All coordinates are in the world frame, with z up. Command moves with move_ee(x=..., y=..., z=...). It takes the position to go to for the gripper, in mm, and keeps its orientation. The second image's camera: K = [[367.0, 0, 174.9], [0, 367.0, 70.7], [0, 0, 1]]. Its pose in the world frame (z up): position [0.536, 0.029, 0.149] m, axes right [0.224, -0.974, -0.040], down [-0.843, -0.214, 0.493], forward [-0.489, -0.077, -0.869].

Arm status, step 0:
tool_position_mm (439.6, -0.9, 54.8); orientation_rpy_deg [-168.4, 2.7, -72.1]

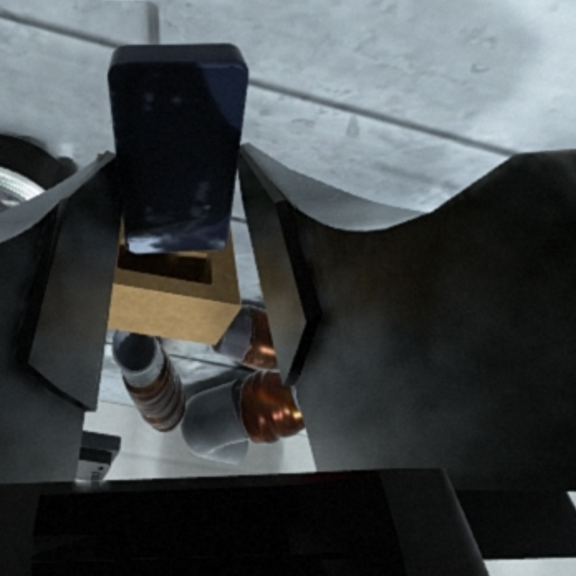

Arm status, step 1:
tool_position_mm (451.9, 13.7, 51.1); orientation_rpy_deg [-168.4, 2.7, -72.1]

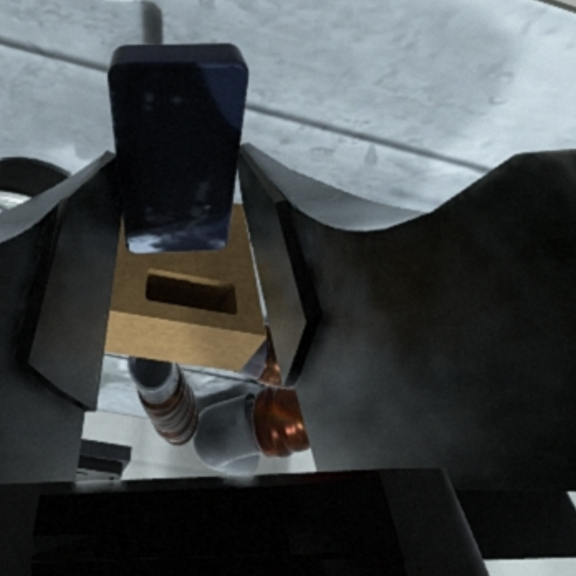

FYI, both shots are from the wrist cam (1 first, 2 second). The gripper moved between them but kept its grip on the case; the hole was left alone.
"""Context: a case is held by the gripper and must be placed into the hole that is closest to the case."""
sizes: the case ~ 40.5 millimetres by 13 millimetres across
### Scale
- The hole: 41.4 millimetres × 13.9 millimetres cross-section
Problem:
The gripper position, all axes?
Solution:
(451.9, 13.7, 51.1)
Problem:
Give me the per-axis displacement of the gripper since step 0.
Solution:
(12.3, 14.6, -3.7)
